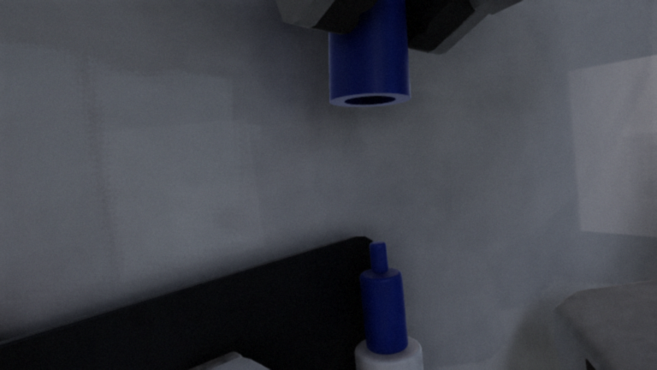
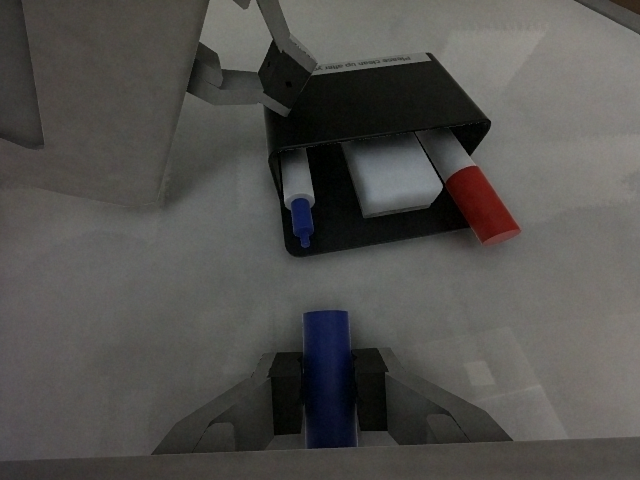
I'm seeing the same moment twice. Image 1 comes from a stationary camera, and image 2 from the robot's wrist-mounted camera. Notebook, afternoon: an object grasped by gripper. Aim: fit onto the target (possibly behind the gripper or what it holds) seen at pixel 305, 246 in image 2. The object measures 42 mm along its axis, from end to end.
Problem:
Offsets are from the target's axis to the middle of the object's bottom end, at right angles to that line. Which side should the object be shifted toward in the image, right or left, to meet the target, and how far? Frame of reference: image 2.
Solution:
Left, 3.9 mm
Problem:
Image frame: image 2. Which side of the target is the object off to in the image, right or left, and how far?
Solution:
Right, 3.9 mm
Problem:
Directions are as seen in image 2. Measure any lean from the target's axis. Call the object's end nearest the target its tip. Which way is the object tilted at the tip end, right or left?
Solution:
Right
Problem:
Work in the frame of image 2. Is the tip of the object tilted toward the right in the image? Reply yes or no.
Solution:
yes
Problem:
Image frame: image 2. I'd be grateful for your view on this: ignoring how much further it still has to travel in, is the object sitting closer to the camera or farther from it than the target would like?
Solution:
closer
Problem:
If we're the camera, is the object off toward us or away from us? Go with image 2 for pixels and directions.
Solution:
toward us
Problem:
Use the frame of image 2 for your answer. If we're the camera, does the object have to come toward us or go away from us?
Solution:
away from us
